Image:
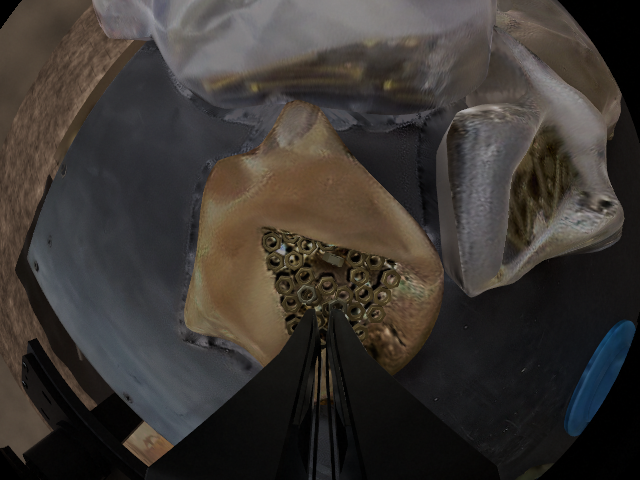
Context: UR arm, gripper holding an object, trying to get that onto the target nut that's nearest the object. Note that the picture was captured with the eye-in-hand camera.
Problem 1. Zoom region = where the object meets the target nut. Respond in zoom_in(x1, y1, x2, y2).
zoom_in(280, 270, 380, 370)
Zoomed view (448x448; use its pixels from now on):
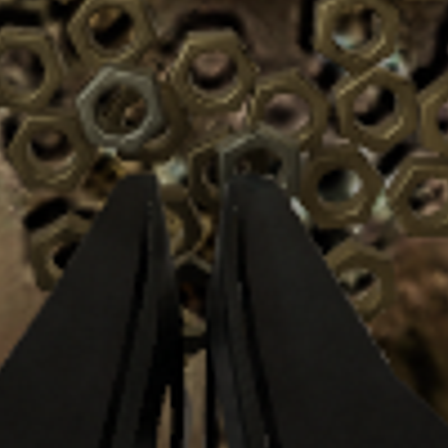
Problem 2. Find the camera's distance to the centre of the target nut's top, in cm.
12.0 cm
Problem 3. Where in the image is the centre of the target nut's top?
(159, 231)
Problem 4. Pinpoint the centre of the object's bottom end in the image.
(188, 299)
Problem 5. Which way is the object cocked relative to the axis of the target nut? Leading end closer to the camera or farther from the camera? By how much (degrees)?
Can't tell exactly from this view: probably between 3° closer and 27° farther. I'd look again from closer, or from another side.
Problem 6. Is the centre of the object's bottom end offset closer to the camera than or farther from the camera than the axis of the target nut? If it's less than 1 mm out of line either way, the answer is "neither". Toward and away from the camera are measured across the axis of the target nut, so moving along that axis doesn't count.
farther
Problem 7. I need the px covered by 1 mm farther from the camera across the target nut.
9.3
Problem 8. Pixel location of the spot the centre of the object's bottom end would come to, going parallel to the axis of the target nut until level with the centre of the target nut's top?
(190, 253)
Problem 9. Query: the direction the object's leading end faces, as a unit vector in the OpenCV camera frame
[0.01, 0.10, 0.99]
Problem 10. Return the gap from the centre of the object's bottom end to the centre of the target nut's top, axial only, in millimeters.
12
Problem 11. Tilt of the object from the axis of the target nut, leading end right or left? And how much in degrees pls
Unclear from this view: somewhere between 5° left and 23° right. A closer look or another angle would help.
